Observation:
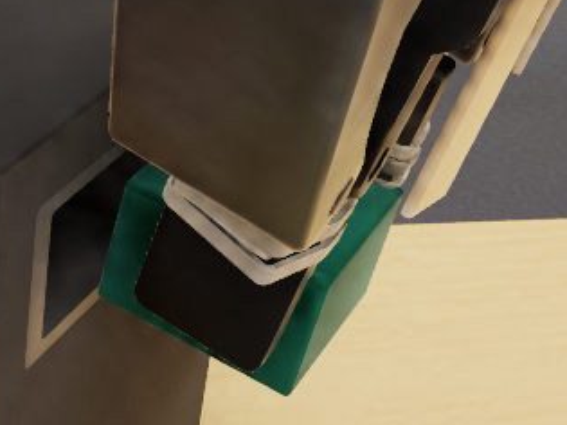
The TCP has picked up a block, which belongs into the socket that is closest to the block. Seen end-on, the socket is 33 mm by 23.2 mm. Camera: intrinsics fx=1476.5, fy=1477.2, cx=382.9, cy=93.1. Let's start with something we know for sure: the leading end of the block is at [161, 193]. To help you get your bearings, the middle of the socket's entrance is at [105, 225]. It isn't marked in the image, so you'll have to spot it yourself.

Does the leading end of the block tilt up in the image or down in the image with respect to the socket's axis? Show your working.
Leading end at [161, 193]
30 mm back along its center line: [327, 277]
If it were straight, that would be at [332, 259]
The difference has a component of 18.3 px down in the image
At about 6.53 px/mm, that's 18.3 / 6.53 = 2.8 mm
Its rear end leans asin(2.8 / 30) = 5° that way, so its leading end points up in the image
Final answer: Up

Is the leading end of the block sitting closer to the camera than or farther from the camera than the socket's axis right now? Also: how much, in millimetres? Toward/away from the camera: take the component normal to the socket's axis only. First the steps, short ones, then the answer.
Leading end at [161, 193], socket at [105, 225]
Gap along the axis ≈ 3.9 mm
Pushed straight in, it lands at [139, 185]
Its miss has a component of 16.2 px farther from the camera
Scale that way ≈ 2.38 px/mm
Offset = 16.2 / 2.38 = 6.8 mm
Final answer: Farther, 6.8 mm

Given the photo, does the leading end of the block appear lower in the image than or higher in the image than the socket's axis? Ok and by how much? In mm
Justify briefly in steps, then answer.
Leading end at [161, 193], socket at [105, 225]
Gap along the axis ≈ 3.9 mm
Pushed straight in, it lands at [139, 185]
Its miss has a component of 49.6 px up in the image
Scale that way ≈ 6.44 px/mm
Offset = 49.6 / 6.44 = 7.7 mm
Final answer: Higher, 7.7 mm

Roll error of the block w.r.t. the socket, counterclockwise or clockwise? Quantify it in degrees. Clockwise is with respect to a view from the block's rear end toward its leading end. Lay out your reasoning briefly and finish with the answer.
Across its leading end, its midline runs from [146, 248] to [177, 136]
Matched to the socket, that would run from [147, 247] to [176, 136]
So it's rolled about 2° clockwise
Final answer: Clockwise, 2°

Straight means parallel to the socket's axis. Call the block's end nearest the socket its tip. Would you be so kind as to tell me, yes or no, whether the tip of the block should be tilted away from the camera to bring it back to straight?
Yes

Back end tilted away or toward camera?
away

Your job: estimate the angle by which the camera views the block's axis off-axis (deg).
74°
